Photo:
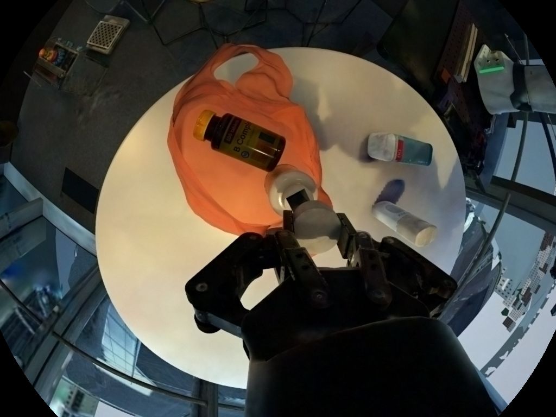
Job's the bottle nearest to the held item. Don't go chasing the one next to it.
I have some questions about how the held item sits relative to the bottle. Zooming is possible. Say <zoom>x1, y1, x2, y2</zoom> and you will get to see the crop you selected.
<zoom>260, 160, 360, 260</zoom>
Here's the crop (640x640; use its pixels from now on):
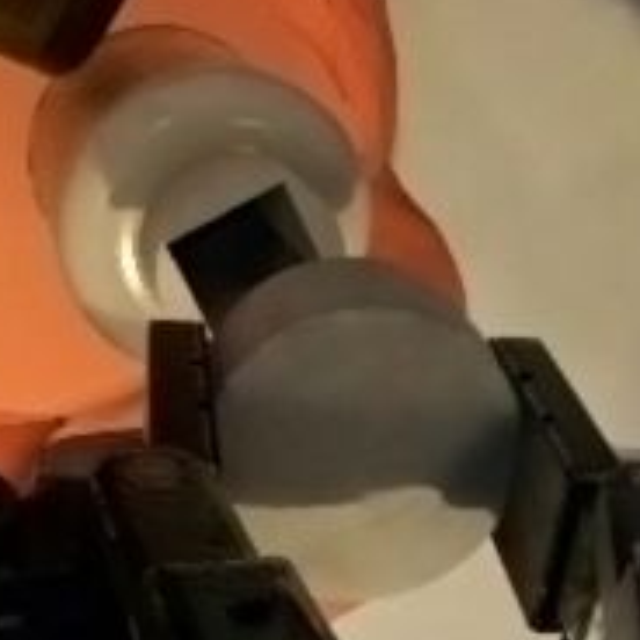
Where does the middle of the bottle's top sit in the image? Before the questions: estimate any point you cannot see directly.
(253, 269)
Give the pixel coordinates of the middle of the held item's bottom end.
(342, 395)
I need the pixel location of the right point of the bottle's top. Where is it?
(347, 265)
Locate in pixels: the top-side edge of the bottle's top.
(255, 172)
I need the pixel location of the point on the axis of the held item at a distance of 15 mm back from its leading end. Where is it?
(358, 449)
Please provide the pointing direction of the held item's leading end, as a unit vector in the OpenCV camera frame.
[0.02, -0.38, 0.93]
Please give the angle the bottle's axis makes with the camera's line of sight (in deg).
22°
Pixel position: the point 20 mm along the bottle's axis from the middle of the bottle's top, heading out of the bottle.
(286, 309)
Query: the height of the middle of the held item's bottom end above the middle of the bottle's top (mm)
43.2 mm
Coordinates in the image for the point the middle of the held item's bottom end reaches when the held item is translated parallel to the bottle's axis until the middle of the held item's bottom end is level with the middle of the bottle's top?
(260, 292)
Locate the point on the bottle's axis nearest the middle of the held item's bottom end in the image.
(334, 367)
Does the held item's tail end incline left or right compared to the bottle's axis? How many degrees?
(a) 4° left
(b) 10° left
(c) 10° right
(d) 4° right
b
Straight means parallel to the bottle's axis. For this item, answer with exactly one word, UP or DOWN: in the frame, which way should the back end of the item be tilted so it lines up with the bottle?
UP
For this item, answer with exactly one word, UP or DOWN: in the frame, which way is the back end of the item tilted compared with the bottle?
DOWN
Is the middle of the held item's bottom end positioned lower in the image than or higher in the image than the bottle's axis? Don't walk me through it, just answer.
Lower
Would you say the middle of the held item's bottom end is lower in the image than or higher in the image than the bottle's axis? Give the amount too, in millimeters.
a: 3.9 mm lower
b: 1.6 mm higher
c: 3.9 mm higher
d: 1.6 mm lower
a
